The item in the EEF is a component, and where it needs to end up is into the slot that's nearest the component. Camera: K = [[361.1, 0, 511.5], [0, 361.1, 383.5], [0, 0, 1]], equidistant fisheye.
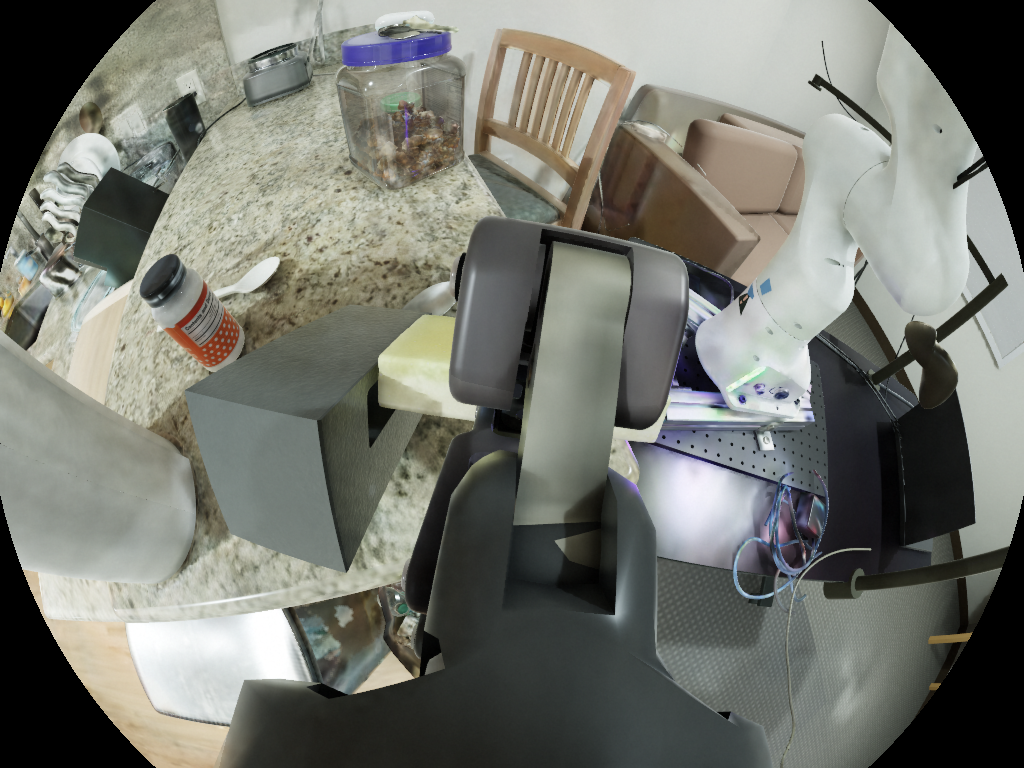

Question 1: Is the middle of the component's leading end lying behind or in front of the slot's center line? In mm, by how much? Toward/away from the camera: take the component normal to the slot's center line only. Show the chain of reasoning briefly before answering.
Leading end at [401, 352], slot at [395, 385]
Gap along the axis ≈ 1.1 mm
Pushed straight in, it lands at [398, 352]
Its miss has a component of 1.3 px toward the viewer
Scale that way ≈ 0.58 px/mm
Offset = 1.3 / 0.58 = 2.2 mm
Answer: In front, 2.2 mm

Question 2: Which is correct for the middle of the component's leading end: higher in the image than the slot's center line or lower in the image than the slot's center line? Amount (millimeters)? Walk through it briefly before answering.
Leading end at [401, 352], slot at [395, 385]
Gap along the axis ≈ 1.1 mm
Pushed straight in, it lands at [398, 352]
Its miss has a component of 33.2 px toward the top of the picture
Scale that way ≈ 2.14 px/mm
Offset = 33.2 / 2.14 = 15.5 mm
Answer: Higher, 15.5 mm
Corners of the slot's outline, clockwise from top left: [416, 338], [414, 381], [369, 449], [366, 391]
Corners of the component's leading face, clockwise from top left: [375, 355], [420, 313], [418, 351], [376, 406]
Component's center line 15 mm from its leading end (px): [432, 356]
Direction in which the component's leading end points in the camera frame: [-0.99, -0.14, -0.04]
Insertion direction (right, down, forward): [-0.99, -0.14, -0.04]
